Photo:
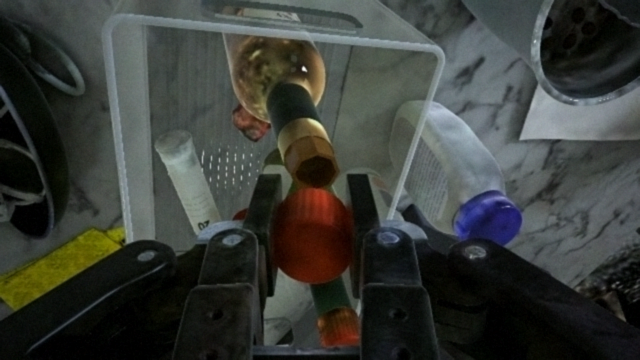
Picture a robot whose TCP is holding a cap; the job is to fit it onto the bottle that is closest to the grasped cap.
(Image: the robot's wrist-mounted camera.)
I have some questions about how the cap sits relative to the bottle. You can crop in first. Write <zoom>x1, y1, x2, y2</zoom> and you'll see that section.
<zoom>190, 90, 400, 300</zoom>
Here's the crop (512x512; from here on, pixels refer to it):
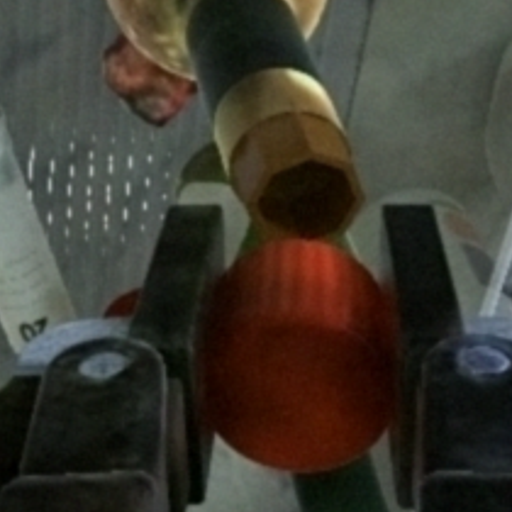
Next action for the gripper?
Tilt the cap's tail end 9° right and 13° farther from the camera, pivoting on its leading end. Move the cap 6 mm right and 4 mm farther from the camera. Then push it straight on.
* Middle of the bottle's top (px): (305, 203)
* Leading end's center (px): (299, 314)
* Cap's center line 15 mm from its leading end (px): (300, 380)
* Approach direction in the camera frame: [-0.22, -0.59, 0.78]
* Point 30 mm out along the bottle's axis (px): (354, 333)
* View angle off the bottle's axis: 38°
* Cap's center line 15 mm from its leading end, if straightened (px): (325, 395)
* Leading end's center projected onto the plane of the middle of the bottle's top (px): (260, 195)
